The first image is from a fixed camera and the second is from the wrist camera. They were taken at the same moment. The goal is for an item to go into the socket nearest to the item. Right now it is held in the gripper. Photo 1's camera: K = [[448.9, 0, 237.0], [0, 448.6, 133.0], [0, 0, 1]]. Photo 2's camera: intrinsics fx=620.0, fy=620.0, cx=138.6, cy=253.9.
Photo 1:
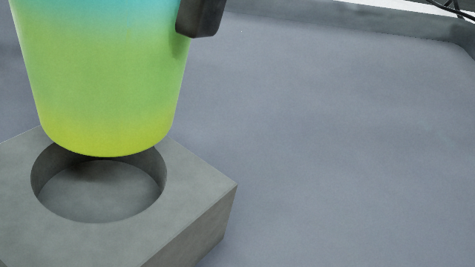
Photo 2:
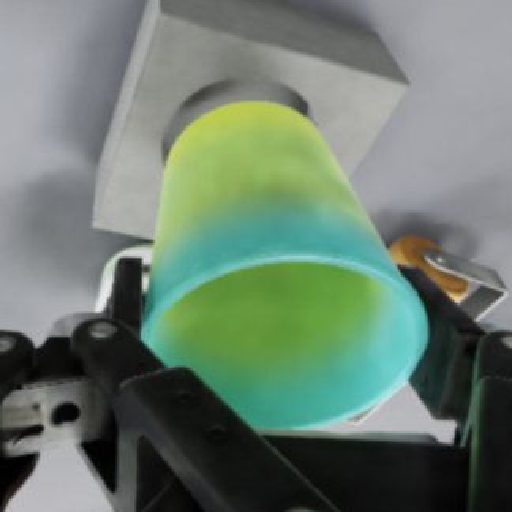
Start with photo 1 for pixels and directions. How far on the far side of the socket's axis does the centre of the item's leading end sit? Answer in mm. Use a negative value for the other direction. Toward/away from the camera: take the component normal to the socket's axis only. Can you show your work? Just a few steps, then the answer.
Photo 1: leading end at (109, 117), socket at (101, 171)
Photo 2: leading end at (245, 170), socket at (239, 148)
Let g be the gap along the axis, d the offset away from photo 1's camera, and s the offset to the right in photo 1
s ≈ 2.9 mm
In photo 1 it looks 21.8 mm out along the axis: 0.7 g + 0.71 d - 0.01 s = 21.8
In photo 2 it looks 7.2 mm out along the axis: 0.57 g - 0.79 d - 0.25 s = 7.2
Solving: g = 23.9 mm, d = 7.2 mm
So: +7.2

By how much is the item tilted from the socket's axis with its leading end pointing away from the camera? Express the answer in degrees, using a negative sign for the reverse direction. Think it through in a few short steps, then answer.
Leading end at (109, 117)
30 mm back along its center line: (108, 52)
If it were straight, that would be at (109, 53)
The difference has a component of 0.8 px farther from the camera
At about 1.43 px/mm, that's 0.8 / 1.43 = 0.6 mm
Its rear end leans asin(0.6 / 30) = 1° that way, so its leading end points closer to the camera
So: -1

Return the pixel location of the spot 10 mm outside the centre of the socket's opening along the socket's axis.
(101, 154)

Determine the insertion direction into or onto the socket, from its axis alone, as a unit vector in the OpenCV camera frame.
[-0.18, 0.76, 0.62]

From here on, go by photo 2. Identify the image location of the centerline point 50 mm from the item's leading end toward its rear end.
(264, 281)

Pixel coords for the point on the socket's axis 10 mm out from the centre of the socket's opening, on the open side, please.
(242, 164)

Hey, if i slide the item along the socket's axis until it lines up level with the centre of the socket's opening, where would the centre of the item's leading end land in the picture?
(237, 130)

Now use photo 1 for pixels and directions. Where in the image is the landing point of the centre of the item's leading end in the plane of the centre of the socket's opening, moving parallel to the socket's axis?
(108, 159)
